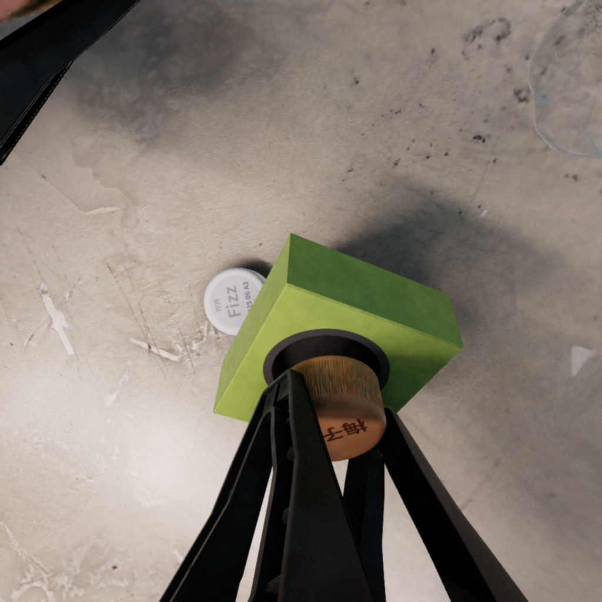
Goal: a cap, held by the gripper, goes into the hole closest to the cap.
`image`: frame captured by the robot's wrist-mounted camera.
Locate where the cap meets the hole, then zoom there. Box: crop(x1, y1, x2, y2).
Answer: crop(200, 250, 440, 490)
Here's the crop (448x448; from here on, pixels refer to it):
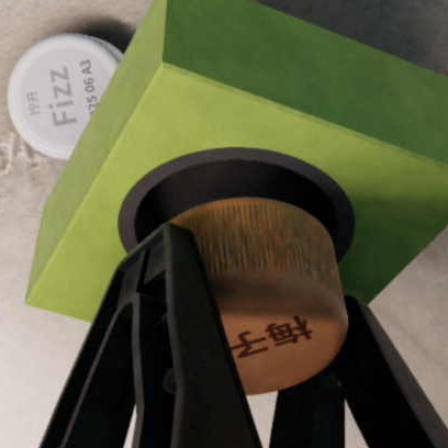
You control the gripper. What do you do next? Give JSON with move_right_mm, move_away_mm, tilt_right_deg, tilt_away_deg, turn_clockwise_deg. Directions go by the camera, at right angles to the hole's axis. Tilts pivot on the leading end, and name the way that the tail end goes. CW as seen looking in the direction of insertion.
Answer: {"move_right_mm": -0.4, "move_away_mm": -0.6, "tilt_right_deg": -5, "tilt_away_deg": 2, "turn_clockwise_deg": 0}
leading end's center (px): (238, 262)
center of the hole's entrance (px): (235, 230)
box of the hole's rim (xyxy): [134, 159, 338, 291]
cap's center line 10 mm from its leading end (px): (244, 315)
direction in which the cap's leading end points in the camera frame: [-0.05, -0.65, 0.76]
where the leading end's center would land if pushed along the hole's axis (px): (238, 232)
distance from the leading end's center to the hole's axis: 0.7 mm
